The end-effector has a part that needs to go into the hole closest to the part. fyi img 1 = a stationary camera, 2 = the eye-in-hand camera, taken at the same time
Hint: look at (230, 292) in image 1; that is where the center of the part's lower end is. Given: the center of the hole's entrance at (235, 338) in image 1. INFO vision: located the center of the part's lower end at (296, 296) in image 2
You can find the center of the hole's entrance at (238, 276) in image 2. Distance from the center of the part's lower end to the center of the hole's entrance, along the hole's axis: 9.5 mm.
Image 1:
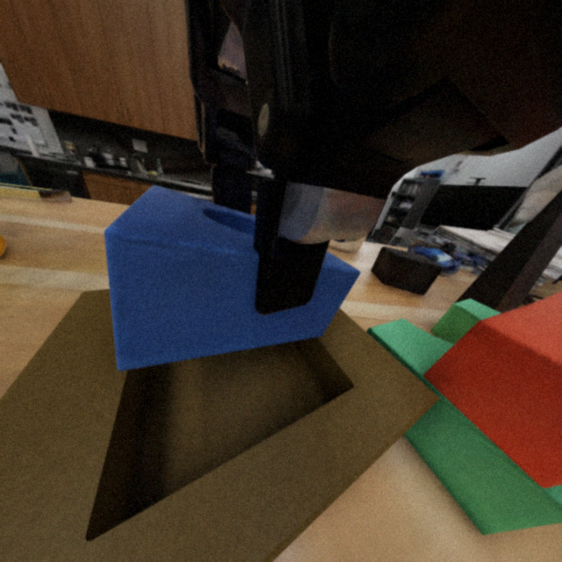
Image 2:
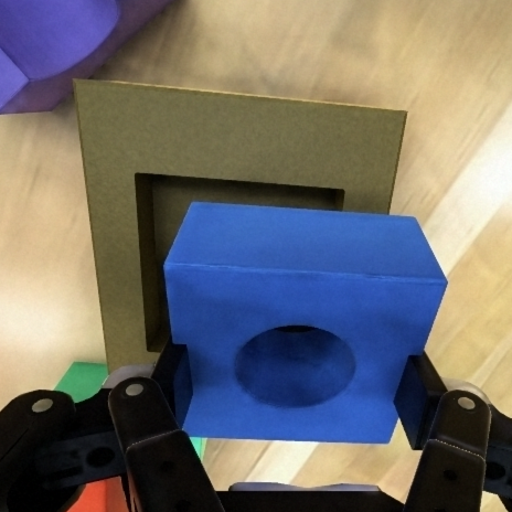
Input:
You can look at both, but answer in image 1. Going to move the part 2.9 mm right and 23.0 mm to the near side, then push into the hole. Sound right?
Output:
No. Tilt the part's back end 12 degrees left and 3 degrees to the near side, pivoting on its leading end. Then make that move, and push it straight in.
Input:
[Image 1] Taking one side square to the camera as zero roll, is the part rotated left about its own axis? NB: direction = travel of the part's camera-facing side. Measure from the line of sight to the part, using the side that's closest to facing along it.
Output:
no
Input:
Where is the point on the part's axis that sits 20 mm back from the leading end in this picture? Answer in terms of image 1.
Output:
(239, 259)
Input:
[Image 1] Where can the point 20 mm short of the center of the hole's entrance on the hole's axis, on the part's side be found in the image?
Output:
(236, 304)
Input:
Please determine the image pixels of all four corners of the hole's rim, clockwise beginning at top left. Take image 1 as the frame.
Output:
(145, 302), (275, 285), (355, 386), (81, 547)
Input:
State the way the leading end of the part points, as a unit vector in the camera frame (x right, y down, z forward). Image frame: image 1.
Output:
[-0.34, 0.85, 0.40]
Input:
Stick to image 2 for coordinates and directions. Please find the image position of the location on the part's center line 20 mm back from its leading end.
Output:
(297, 332)
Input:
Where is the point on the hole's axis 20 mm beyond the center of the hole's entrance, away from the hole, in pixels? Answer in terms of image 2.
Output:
(233, 299)
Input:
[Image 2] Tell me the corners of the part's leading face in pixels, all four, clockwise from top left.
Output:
(190, 199), (416, 215), (373, 368), (202, 360)
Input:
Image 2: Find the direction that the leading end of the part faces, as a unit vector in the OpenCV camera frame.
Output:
[-0.02, -0.60, 0.80]
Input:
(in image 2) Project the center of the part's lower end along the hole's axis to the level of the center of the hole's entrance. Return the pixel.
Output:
(295, 286)
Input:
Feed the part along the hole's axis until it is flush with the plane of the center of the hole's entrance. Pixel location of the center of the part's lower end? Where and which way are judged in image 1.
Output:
(230, 306)
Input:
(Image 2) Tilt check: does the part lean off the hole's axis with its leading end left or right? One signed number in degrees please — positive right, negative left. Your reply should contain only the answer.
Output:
0
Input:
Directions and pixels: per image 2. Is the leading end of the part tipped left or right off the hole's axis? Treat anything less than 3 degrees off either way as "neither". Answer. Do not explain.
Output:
neither
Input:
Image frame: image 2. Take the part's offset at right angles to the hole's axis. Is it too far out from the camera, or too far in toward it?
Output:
Too far out from the camera, 2.5 mm.
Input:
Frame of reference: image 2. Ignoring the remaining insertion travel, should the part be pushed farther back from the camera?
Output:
No.
